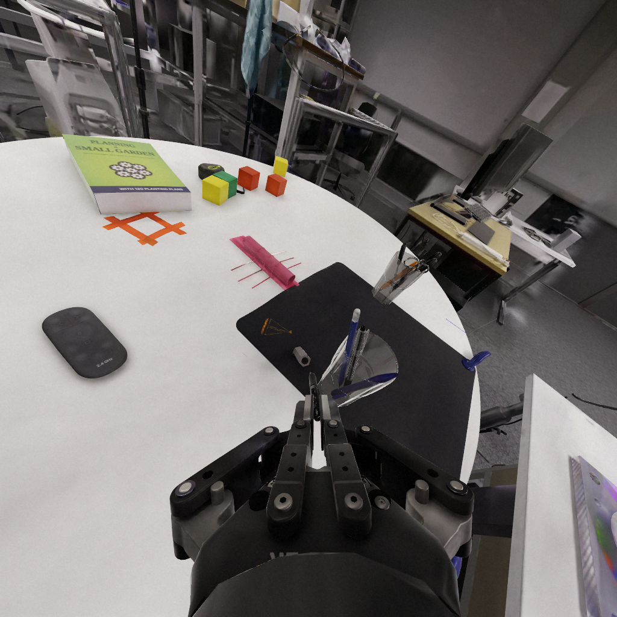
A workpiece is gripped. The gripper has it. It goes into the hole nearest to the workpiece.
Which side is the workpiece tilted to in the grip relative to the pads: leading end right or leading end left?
left
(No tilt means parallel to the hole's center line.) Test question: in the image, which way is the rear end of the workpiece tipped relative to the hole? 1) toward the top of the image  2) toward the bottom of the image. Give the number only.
1
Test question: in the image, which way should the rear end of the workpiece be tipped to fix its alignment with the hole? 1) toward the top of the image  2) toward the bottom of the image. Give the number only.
2
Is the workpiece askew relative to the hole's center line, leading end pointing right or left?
right
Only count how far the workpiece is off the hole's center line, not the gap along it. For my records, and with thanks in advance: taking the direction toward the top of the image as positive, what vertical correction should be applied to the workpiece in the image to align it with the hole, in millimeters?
+6.0 mm
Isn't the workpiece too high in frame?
No
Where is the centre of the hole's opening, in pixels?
(304, 360)
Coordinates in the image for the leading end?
(311, 371)
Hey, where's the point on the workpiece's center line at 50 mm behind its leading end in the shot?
(313, 383)
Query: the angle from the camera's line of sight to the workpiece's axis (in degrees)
15°
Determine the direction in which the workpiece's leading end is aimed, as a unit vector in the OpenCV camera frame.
[-0.02, 0.01, 1.00]
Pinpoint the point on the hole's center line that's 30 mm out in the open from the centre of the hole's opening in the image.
(309, 367)
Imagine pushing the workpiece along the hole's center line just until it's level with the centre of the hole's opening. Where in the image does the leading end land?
(307, 364)
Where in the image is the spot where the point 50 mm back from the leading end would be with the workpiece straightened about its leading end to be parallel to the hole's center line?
(321, 385)
